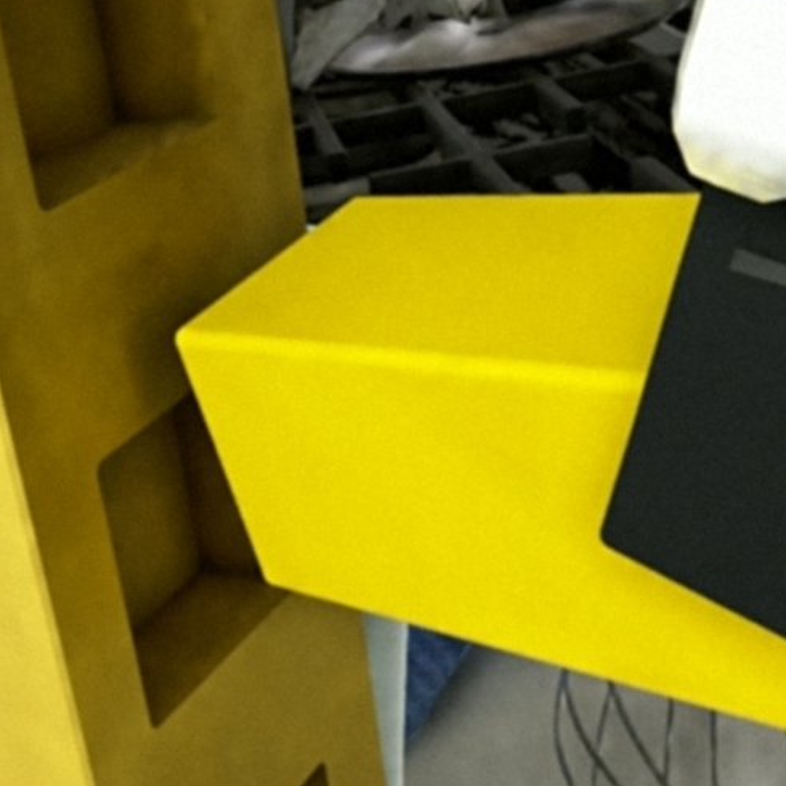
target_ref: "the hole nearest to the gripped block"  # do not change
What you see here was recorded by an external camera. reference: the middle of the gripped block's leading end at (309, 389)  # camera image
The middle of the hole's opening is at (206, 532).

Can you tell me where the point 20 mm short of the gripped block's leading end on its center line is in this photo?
(487, 412)
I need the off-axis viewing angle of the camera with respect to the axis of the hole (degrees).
58
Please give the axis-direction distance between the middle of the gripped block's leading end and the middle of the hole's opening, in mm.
9.5
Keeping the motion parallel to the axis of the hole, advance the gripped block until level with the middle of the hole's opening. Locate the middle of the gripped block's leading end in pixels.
(225, 381)
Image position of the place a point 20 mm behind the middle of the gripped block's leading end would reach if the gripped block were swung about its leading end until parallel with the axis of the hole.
(514, 409)
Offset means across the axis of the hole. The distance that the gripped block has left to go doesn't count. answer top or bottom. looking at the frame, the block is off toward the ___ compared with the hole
top
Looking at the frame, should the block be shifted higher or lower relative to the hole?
Lower
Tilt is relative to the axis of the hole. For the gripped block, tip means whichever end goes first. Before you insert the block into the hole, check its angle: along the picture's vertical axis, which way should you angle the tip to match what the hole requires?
Down
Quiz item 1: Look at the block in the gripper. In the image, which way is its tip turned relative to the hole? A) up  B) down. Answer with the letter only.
A
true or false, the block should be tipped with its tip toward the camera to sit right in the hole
true
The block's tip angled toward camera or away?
away
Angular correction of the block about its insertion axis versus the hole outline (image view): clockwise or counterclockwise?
clockwise
